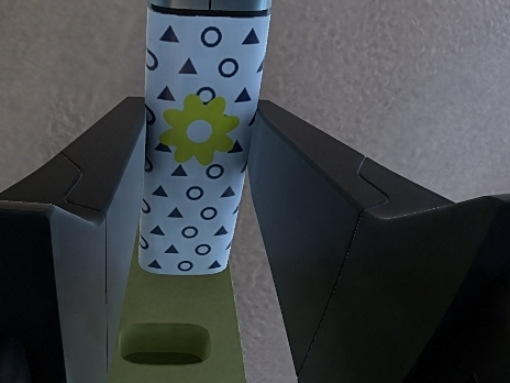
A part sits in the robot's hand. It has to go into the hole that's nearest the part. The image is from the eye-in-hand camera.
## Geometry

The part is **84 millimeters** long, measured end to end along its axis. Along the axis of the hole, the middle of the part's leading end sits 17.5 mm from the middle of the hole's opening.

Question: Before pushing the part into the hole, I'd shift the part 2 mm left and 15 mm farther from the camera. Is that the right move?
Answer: Not yet. That move goes the wrong way. Shift the part 2 mm left and 15 mm closer to the camera. Then push it straight in.

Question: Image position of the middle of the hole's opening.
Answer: [164, 343]

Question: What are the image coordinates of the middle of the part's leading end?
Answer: [182, 259]

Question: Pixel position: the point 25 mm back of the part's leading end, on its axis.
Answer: [191, 187]

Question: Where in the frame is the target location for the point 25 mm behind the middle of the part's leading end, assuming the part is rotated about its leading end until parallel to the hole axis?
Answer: [190, 187]

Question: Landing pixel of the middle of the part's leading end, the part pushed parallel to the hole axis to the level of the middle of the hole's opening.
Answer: [177, 299]
